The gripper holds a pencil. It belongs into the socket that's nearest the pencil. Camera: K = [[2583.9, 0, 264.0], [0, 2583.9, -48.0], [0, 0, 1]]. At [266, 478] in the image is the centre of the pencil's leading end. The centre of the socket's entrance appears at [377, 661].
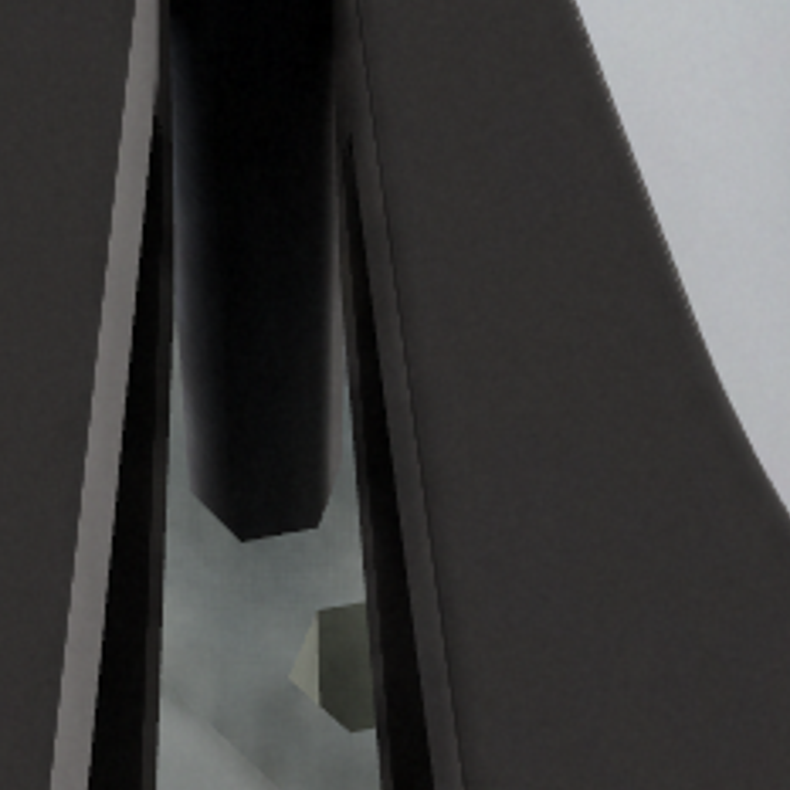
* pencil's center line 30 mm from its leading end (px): [255, 90]
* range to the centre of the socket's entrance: 12.9 cm
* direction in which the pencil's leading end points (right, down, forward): [0.02, 0.67, 0.74]
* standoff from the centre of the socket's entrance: 6.1 mm
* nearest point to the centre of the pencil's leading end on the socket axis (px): [377, 574]
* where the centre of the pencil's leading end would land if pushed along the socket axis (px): [269, 564]
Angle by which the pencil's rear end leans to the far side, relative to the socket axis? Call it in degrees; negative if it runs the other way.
-13
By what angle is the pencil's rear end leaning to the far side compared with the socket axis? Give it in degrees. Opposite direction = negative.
-13
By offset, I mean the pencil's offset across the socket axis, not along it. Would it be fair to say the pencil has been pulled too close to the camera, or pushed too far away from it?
pushed
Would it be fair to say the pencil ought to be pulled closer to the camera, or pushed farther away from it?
pulled
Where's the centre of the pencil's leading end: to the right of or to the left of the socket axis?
left
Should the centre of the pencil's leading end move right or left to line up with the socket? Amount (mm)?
right, 5.2 mm
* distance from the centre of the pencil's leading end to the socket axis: 8.1 mm
